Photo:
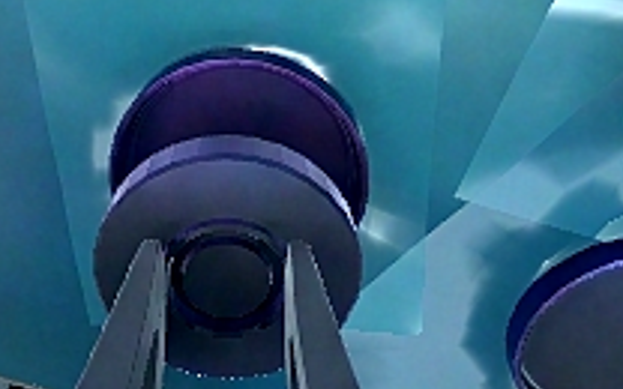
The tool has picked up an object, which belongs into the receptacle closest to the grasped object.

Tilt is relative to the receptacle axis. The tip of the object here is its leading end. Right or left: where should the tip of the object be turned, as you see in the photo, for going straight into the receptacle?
right
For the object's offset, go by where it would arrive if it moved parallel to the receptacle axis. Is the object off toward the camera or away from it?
away
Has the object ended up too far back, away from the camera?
Yes
